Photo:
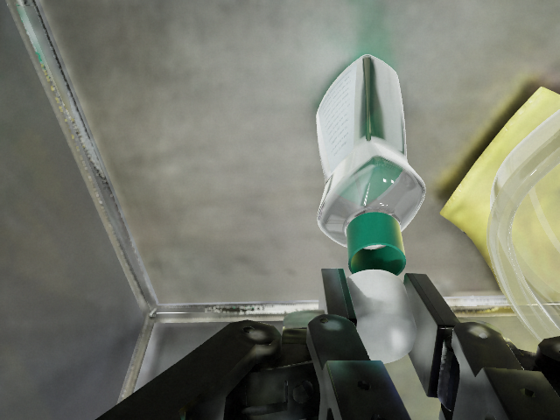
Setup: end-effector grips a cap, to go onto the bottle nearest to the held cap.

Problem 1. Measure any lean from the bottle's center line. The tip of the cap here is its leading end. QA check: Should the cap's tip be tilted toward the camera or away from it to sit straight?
The tip should be tilted 5.4° toward the camera.
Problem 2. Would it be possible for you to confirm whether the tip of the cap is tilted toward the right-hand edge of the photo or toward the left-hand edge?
It is tilted toward the left-hand edge.
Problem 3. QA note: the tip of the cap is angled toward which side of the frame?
Left
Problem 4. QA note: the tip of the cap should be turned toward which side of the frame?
Right
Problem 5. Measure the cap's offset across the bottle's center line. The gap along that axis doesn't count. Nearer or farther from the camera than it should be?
nearer
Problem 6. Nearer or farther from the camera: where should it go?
farther
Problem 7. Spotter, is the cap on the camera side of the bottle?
Yes
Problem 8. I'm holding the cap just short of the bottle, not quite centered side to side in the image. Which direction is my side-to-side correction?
Rightward.
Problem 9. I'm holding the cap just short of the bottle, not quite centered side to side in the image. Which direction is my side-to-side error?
Leftward.
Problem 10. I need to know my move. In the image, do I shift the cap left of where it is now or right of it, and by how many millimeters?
Right of it, 3.4 mm
